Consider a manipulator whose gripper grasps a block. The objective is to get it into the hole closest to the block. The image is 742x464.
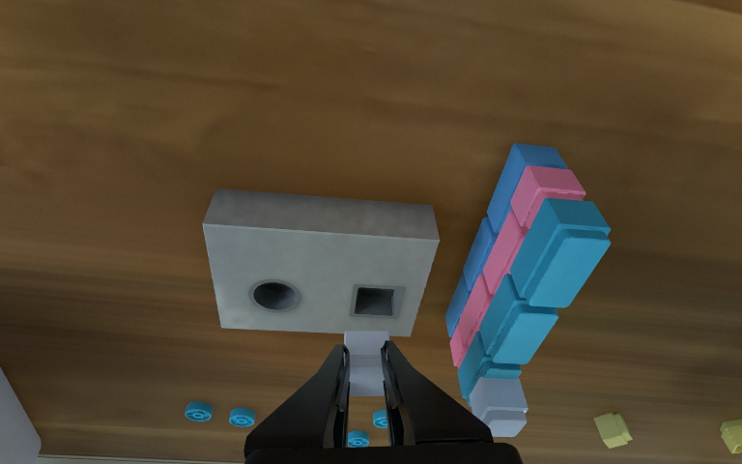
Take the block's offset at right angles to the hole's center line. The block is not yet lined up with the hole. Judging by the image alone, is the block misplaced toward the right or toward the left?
Toward the left

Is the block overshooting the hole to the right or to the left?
left

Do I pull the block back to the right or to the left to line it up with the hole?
right

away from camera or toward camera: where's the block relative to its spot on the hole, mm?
toward camera, 3 mm

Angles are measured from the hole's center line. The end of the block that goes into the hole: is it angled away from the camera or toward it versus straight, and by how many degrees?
Away from the camera, 14°

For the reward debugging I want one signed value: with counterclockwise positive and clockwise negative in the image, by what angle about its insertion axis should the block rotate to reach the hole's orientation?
-6°

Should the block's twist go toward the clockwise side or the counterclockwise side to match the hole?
clockwise
